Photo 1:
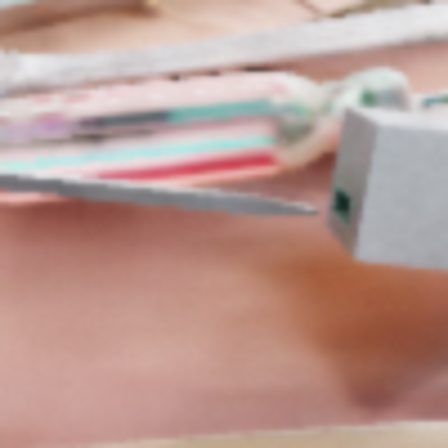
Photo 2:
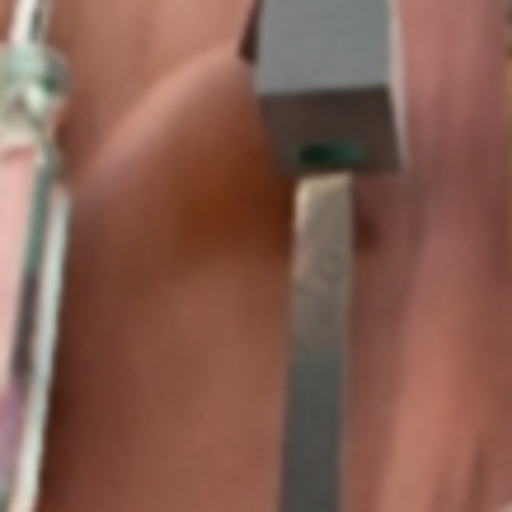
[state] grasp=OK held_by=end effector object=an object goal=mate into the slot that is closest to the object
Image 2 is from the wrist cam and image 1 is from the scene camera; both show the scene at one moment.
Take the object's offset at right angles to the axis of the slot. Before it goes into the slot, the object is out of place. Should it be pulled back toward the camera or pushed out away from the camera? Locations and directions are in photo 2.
Pulled back

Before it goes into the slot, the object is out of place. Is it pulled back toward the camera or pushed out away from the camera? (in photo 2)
Pushed out

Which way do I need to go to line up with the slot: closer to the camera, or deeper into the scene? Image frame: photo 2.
Closer to the camera.
